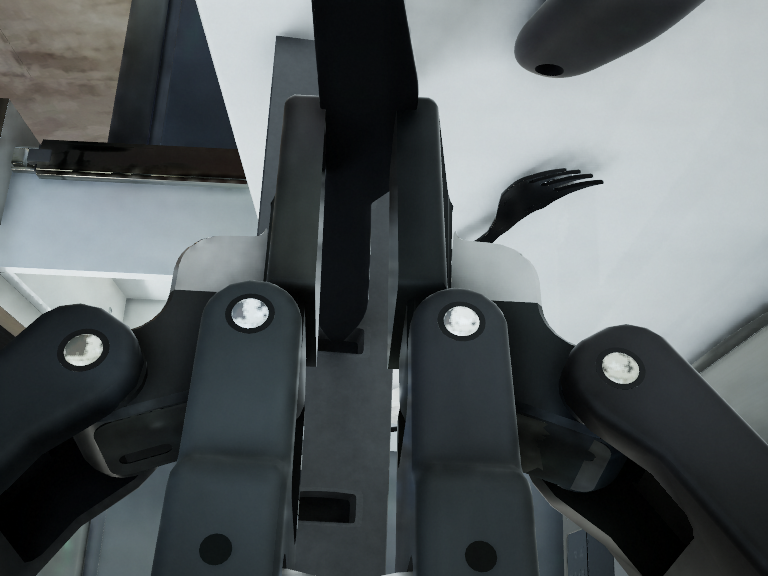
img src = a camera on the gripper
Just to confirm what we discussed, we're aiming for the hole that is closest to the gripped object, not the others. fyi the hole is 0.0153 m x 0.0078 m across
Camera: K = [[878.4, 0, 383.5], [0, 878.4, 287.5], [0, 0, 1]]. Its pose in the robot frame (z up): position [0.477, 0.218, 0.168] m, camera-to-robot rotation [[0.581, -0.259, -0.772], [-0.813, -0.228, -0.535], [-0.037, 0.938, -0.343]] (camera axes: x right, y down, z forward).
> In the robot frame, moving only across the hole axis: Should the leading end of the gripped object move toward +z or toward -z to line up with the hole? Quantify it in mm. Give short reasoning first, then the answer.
Move to the right ≈ 0.1 mm, along [0.43, -0.86, 0.29]
Move further from the camera ≈ 0.3 mm, along [0.13, -0.26, -0.96]
z: 0.1 × 0.29 + 0.3 × -0.96 = -0.3 mm
So: -z, 0.3 mm

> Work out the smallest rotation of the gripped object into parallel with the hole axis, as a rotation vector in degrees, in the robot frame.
[0, 0, -5]

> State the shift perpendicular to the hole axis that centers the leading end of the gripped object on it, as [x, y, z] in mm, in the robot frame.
[0.1, -0.1, -0.3]

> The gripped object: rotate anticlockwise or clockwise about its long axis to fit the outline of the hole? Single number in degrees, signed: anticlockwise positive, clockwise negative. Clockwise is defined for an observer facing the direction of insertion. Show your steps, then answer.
Across its leading end, its midline runs from (329, 338) to (344, 338)
Matched to the hole, that would run from (329, 337) to (344, 338)
So it's rolled about 2° anticlockwise
So: -2

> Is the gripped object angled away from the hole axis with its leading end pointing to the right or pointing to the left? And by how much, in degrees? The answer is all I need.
right, 5°

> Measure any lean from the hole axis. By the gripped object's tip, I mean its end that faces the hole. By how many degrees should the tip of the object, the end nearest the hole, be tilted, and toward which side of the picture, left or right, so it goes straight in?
5° to the left

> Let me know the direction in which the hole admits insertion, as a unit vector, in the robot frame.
[-0.90, -0.45, 0.00]
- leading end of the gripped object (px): (336, 338)
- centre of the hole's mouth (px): (336, 338)
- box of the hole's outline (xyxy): [308, 323, 364, 354]
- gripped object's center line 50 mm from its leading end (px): (340, 273)
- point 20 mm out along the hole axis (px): (345, 317)
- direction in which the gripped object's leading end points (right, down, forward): [-0.07, 0.34, 0.94]
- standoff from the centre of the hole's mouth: 1.7 mm
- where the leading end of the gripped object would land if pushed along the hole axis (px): (336, 339)
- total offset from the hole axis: 0.3 mm
